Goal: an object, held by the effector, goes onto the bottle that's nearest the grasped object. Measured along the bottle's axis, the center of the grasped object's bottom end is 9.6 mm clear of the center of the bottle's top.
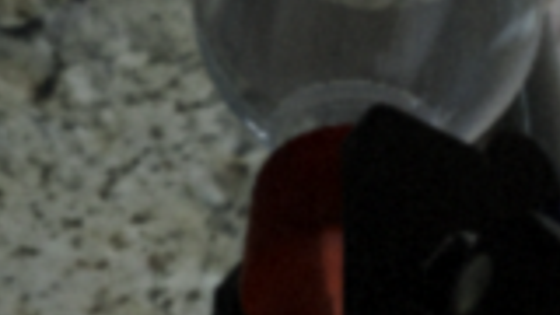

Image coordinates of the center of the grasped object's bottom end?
[351, 201]
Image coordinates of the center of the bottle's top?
[353, 170]
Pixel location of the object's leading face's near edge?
[359, 123]
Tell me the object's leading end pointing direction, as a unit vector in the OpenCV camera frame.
[-0.01, -0.55, 0.84]
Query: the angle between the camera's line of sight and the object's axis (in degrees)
43°
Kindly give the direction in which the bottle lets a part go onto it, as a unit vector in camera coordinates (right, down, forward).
[0.02, -0.53, 0.85]
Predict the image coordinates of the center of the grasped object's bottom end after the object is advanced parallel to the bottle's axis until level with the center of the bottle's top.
[355, 160]
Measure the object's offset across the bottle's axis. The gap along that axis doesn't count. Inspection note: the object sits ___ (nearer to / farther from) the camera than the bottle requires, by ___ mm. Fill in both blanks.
Nearer to, 2.1 mm
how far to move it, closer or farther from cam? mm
farther, 2.1 mm
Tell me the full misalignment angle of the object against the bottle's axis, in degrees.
2°
